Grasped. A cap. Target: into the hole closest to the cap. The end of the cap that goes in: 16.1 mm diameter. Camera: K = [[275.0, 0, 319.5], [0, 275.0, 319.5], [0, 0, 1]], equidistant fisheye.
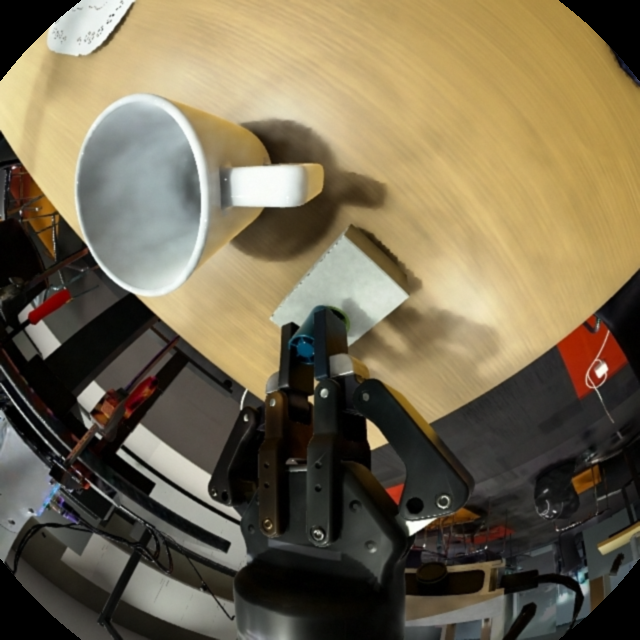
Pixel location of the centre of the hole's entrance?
(330, 323)
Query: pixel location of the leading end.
(322, 315)
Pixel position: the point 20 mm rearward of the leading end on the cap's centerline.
(313, 333)
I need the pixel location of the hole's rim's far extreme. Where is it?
(325, 335)
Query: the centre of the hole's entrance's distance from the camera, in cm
17.0 cm
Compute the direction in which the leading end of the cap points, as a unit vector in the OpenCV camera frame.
[0.24, -0.51, 0.82]
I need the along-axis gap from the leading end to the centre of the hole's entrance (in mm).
2.5
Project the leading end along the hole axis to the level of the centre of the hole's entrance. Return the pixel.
(323, 313)
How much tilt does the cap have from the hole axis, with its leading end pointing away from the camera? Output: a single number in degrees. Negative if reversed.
0
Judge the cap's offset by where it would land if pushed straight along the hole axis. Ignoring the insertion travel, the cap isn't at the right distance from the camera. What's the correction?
Move it farther from the camera.
